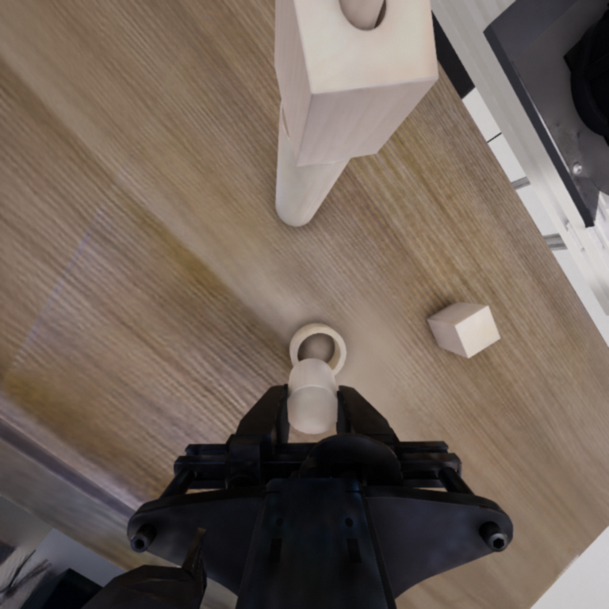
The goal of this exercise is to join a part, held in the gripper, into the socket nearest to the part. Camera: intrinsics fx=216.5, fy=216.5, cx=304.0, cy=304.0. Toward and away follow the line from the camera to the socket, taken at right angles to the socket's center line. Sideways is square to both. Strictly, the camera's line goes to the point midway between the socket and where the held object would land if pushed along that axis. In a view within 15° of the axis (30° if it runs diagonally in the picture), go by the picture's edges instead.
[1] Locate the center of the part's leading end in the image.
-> [311, 378]
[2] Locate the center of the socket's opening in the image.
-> [319, 354]
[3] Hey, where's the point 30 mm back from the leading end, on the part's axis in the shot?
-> [312, 409]
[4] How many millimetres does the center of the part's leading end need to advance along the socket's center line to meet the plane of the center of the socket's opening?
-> 17.6 mm
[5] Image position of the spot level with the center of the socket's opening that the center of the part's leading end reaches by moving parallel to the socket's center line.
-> [307, 368]
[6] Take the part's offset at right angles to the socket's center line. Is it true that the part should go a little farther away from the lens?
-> No
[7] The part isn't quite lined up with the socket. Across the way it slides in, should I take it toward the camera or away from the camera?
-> toward
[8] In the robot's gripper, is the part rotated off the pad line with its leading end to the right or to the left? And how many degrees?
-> 0°
